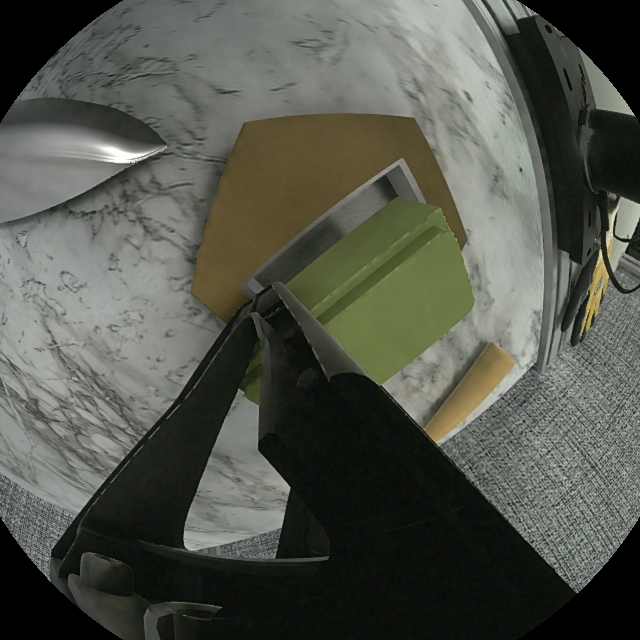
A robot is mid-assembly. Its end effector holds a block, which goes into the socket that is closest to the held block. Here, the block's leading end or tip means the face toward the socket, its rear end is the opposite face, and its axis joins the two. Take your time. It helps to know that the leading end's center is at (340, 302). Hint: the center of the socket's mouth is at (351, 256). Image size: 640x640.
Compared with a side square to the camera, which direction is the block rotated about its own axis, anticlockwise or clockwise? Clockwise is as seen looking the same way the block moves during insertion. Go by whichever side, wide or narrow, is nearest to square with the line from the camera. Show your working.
Across its leading end, its midline runs from (263, 363) to (419, 238)
Square to the camera, that would run from (259, 361) to (421, 243)
So it's rolled about 3° anticlockwise
Answer: Anticlockwise
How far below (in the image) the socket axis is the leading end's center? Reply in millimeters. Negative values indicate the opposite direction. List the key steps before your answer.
Leading end at (340, 302), socket at (351, 256)
Gap along the axis ≈ 14.0 mm
Pushed straight in, it lands at (327, 283)
Its miss has a component of 25.1 px toward the bottom of the picture
Scale that way ≈ 2.72 px/mm
Offset = 25.1 / 2.72 = 9.2 mm
Answer: 9.2
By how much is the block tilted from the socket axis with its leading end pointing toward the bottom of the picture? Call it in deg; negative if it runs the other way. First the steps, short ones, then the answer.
Leading end at (340, 302)
20 mm back along its center line: (368, 340)
If it were straight, that would be at (368, 339)
The difference has a component of 0.6 px toward the bottom of the picture
At about 3.42 px/mm, that's 0.6 / 3.42 = 0.2 mm
Its rear end leans asin(0.2 / 20) = 1° that way, so its leading end points toward the top of the picture
Answer: -1
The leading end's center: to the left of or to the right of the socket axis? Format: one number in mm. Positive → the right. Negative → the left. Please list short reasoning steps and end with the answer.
Leading end at (340, 302), socket at (351, 256)
Gap along the axis ≈ 14.0 mm
Pushed straight in, it lands at (327, 283)
Its miss has a component of 23.8 px to the left
Scale that way ≈ 2.77 px/mm
Offset = 23.8 / 2.77 = 8.6 mm
Answer: -8.6
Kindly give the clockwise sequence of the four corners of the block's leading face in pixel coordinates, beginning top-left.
(226, 336), (397, 195), (435, 274), (294, 385)
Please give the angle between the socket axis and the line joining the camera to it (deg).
28
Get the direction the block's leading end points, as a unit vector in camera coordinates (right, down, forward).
[-0.27, -0.51, 0.81]
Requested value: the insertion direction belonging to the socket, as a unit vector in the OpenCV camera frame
[-0.27, -0.51, 0.82]
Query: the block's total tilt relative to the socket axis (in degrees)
1
